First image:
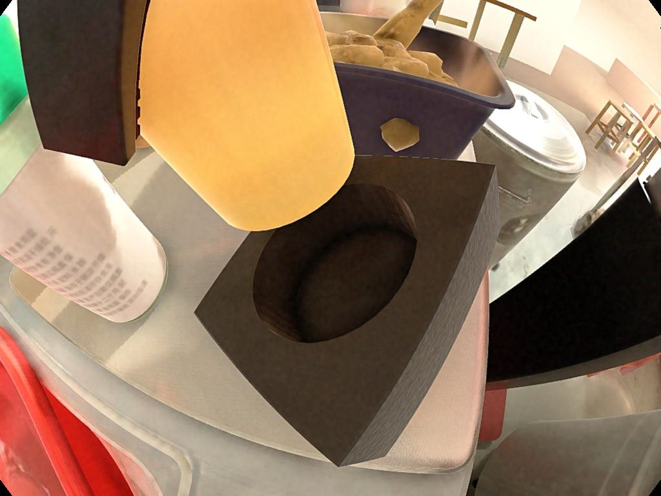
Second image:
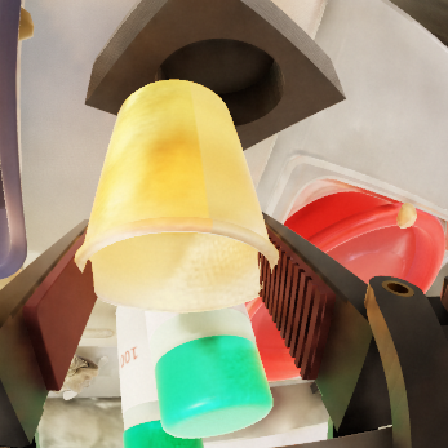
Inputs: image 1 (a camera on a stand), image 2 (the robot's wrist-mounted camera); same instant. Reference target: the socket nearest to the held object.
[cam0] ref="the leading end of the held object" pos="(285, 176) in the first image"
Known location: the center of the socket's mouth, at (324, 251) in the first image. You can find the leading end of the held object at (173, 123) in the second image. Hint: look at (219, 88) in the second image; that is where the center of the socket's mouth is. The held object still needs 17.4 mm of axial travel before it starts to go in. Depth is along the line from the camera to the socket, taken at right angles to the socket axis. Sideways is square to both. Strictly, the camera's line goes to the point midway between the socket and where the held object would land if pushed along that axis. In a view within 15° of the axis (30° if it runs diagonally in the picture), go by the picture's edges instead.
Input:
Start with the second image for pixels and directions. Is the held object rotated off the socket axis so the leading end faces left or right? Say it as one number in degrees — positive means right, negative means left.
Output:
-2.3
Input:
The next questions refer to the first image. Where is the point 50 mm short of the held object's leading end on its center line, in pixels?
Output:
(203, 30)
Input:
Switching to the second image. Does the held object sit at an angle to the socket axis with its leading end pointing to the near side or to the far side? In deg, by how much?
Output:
Far side, 10.4 deg
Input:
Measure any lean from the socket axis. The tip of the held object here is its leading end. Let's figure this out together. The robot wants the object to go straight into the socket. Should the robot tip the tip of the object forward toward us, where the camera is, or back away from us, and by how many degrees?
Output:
Forward toward us, 10.4 degrees.
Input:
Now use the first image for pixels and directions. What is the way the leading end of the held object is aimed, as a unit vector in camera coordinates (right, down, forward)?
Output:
[0.32, 0.58, 0.75]
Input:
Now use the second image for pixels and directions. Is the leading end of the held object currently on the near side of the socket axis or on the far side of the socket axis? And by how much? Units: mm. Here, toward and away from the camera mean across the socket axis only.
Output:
Far side, 3.3 mm
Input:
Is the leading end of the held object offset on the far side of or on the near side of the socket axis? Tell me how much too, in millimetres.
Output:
Far side, 3.3 mm
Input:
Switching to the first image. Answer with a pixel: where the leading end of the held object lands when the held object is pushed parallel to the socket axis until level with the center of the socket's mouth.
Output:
(313, 211)
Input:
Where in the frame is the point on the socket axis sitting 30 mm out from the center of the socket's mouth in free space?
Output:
(259, 180)
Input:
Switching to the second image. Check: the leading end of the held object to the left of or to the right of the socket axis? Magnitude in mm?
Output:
Left, 19.7 mm
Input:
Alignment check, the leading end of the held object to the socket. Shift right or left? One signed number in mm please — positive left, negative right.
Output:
-19.7
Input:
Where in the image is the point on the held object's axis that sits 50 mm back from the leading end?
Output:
(176, 222)
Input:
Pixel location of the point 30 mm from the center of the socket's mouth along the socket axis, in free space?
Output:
(224, 141)
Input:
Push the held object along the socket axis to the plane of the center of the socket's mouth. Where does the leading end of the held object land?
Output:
(174, 94)
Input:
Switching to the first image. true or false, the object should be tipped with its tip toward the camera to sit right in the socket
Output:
true
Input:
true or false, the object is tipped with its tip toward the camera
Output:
false
